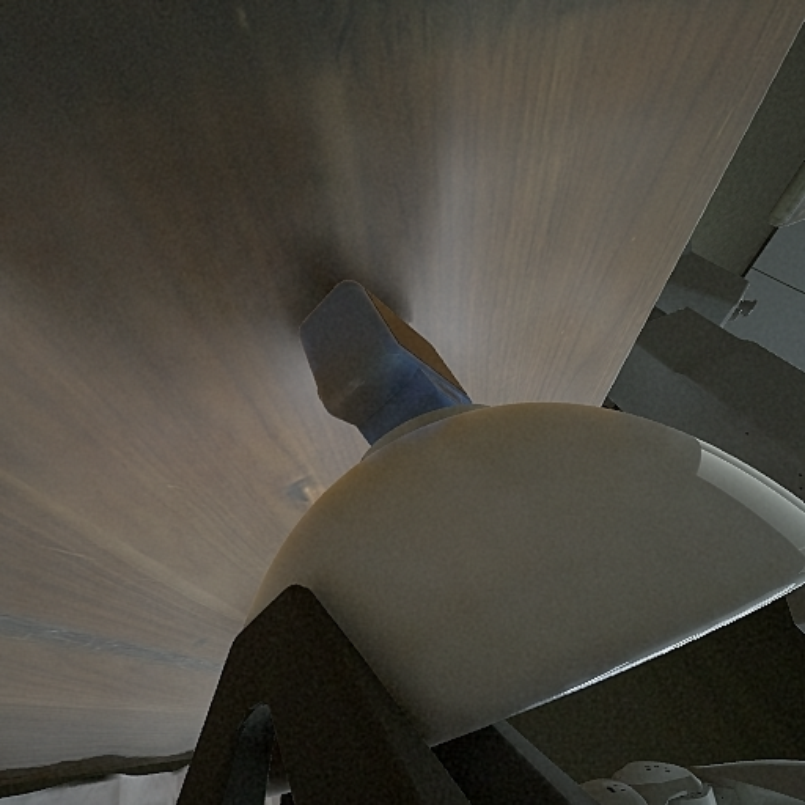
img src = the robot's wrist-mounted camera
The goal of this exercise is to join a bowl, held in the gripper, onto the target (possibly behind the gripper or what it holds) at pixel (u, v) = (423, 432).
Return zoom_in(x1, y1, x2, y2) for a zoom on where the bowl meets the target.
zoom_in(230, 260, 690, 720)
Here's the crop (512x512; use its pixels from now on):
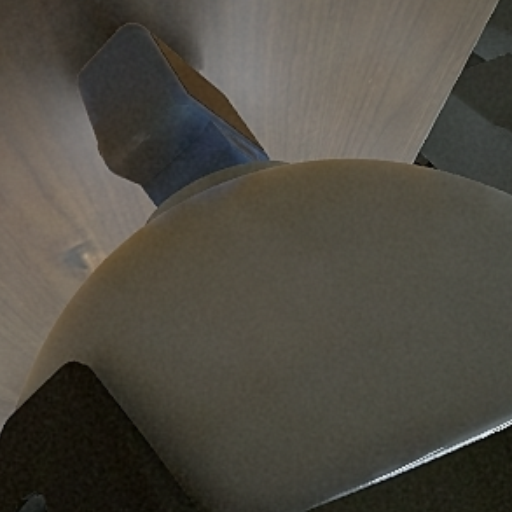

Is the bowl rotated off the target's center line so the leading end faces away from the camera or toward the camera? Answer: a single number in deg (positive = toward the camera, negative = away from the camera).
3.9

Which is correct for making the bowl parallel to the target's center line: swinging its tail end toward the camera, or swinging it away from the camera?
toward

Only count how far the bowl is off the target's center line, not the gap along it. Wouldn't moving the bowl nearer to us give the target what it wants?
Yes

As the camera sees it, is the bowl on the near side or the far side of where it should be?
the far side

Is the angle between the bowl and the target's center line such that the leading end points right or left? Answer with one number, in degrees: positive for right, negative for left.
6.7

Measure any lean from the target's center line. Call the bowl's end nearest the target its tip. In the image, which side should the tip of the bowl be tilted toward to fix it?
Left

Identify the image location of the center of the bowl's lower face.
[226, 214]

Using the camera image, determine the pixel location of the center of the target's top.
[215, 192]

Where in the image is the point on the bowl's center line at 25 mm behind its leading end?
[257, 288]

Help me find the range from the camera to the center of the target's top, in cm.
13.9 cm

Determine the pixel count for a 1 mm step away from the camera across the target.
1.6

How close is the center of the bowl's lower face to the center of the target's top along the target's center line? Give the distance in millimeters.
8.3 mm

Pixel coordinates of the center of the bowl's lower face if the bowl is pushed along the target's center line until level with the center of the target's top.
[215, 195]

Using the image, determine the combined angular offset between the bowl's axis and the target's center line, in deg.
7.8
